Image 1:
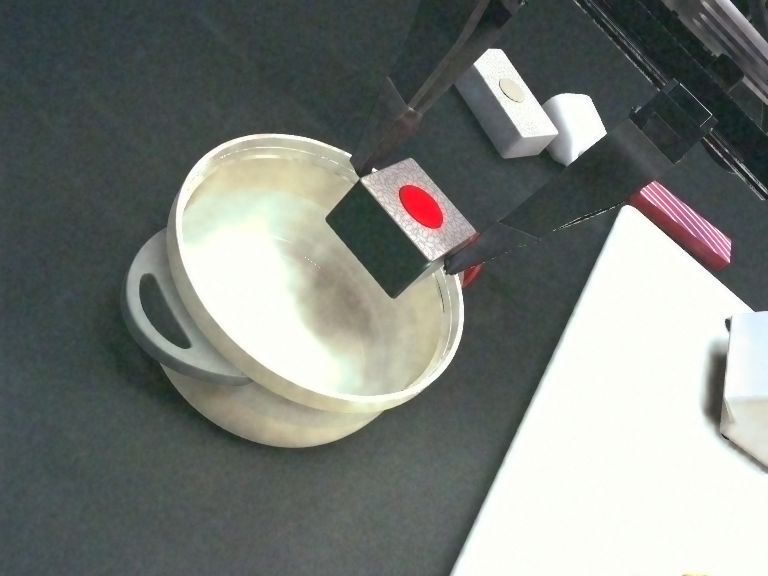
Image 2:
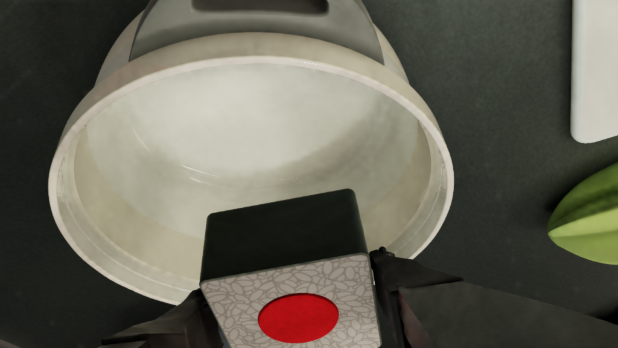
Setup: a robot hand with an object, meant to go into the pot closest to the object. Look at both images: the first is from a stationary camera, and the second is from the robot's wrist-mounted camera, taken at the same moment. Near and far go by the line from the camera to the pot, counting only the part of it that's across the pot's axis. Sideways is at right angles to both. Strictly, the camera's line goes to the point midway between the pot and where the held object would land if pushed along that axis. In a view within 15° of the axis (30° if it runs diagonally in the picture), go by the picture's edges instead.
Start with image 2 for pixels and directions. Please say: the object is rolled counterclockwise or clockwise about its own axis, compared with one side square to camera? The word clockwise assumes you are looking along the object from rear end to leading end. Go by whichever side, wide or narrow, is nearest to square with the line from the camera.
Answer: counterclockwise

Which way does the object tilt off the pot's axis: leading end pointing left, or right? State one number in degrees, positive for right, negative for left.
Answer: 0

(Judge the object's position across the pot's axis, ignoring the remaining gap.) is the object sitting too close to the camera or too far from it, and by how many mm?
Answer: too close to the camera, 8.7 mm

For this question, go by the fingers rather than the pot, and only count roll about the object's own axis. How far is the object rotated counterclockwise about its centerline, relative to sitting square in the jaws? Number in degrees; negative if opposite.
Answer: -1

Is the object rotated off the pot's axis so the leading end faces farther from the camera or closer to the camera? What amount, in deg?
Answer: 8 degrees farther

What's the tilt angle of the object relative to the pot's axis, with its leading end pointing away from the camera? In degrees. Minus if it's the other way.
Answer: +8
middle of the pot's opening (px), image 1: (331, 256)
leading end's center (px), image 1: (383, 245)
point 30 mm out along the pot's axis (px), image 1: (371, 207)
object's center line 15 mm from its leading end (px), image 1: (408, 219)
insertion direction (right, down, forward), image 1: [-0.50, 0.54, 0.68]
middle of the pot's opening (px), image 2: (260, 221)
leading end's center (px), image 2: (293, 247)
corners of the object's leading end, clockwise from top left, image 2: (204, 210), (353, 183), (368, 279), (243, 301)
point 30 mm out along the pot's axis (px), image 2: (262, 313)
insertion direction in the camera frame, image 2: [-0.08, -0.74, 0.67]
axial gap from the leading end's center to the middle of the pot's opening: 16.1 mm
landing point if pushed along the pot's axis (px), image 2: (289, 200)
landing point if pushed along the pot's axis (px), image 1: (361, 270)
